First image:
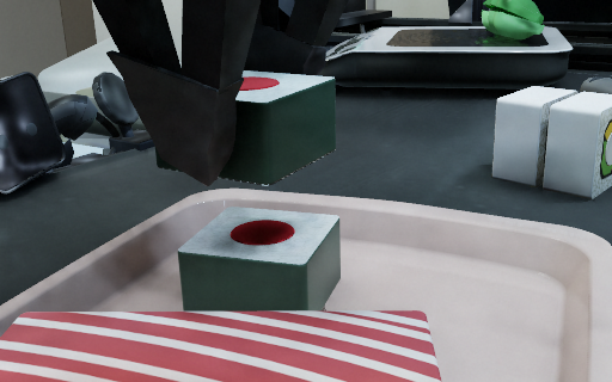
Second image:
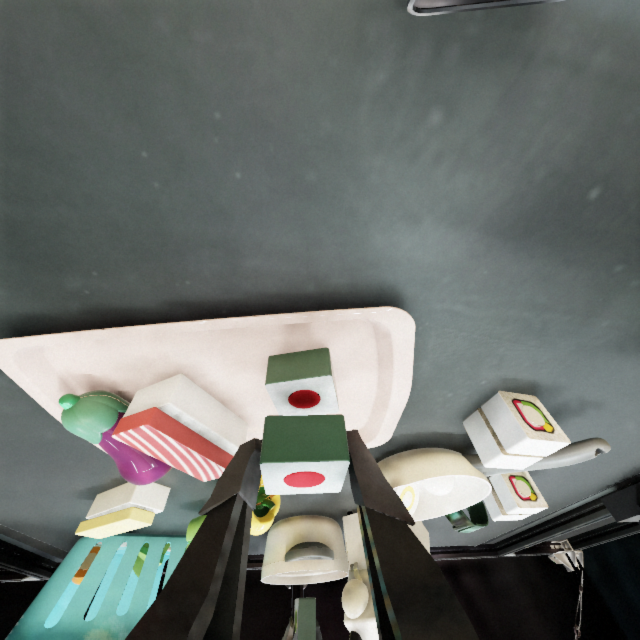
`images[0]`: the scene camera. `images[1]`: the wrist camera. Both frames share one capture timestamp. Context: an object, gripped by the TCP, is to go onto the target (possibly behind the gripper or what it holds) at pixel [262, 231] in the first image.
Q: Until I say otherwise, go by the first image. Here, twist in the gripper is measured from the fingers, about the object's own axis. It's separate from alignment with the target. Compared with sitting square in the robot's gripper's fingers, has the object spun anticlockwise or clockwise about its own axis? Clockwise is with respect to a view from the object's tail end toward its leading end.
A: Clockwise
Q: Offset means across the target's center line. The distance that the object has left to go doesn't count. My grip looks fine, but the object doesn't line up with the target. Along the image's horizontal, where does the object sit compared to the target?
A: To the left of it.
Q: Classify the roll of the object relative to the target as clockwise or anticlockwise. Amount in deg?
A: 12° clockwise
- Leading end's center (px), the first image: [249, 159]
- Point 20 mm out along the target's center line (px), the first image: [258, 164]
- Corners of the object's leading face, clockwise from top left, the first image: [153, 168], [233, 136], [338, 150], [269, 188]
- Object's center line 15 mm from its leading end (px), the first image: [246, 106]
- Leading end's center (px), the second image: [304, 433]
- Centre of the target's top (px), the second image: [304, 399]
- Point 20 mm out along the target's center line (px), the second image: [304, 433]
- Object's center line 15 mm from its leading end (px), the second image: [304, 465]
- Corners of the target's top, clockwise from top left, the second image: [263, 385], [332, 375], [340, 412], [280, 420]
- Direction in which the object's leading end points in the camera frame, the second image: [-0.05, -0.65, 0.76]
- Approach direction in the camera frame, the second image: [-0.06, -0.64, 0.76]
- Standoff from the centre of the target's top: 21 mm
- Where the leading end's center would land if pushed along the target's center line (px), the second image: [303, 397]
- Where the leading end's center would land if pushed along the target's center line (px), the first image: [253, 230]
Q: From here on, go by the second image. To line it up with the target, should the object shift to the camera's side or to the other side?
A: the other side
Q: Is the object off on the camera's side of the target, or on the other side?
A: the camera's side
